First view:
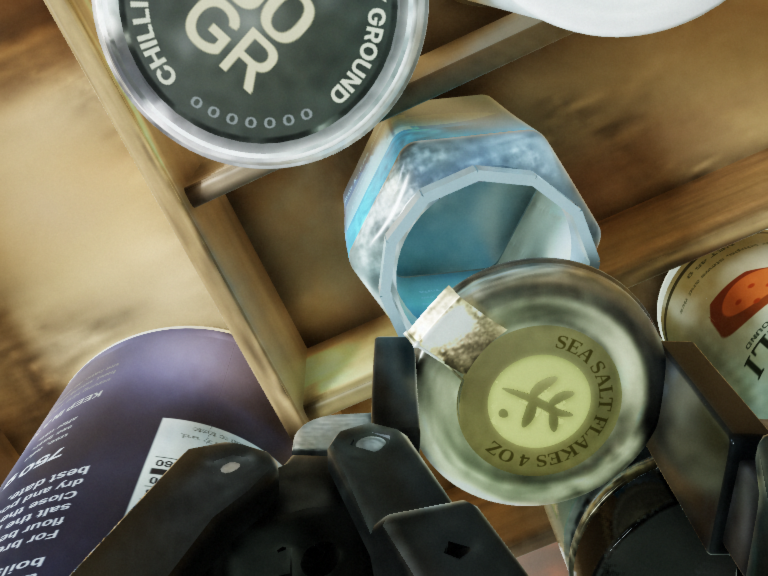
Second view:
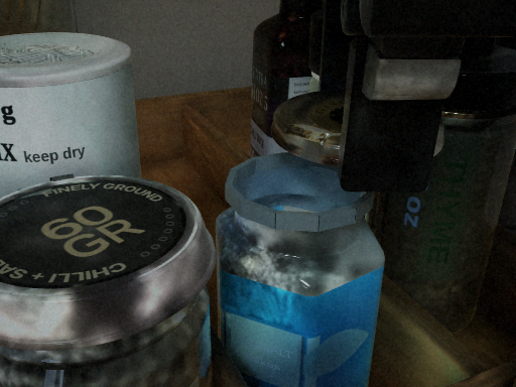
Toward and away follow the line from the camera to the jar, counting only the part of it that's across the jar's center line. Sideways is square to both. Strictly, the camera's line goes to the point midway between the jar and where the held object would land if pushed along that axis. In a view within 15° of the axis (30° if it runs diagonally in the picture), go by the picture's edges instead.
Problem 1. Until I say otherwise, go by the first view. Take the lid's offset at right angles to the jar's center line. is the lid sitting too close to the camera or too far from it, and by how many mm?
too far from the camera, 17.5 mm
